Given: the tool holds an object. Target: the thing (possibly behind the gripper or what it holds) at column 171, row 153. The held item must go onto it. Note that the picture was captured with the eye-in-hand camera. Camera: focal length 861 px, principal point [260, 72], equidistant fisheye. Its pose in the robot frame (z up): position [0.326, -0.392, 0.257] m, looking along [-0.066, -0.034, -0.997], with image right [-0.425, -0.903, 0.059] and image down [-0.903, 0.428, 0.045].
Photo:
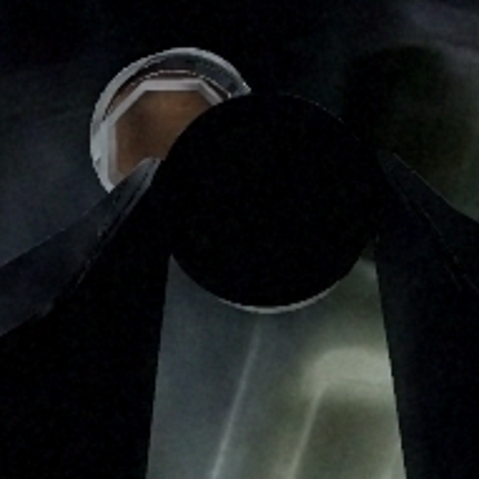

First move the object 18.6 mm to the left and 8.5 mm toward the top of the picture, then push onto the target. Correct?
Not yet. Tilt the object's back end 5 degrees to the right and 20 degrees toward the bottom of the picture, pivoting on its leading end. Then make that move, and slide it straight on.

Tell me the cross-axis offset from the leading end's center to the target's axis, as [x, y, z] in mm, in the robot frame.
[15.6, 13.2, 0.0]

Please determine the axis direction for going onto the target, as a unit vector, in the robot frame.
[0.00, 0.00, -1.00]

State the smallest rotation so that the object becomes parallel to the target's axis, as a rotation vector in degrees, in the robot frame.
[-4, -21, 0]

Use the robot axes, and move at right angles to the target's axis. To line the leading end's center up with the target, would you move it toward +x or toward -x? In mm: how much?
+x, 15.6 mm
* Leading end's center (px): [268, 213]
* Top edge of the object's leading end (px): [270, 116]
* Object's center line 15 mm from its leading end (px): [266, 199]
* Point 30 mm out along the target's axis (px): [163, 178]
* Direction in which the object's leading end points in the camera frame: [0.04, 0.31, 0.95]

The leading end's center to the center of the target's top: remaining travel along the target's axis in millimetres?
Can't tell exactly from nearly end-on: about 15 to 34 mm. A look from the side would settle it.
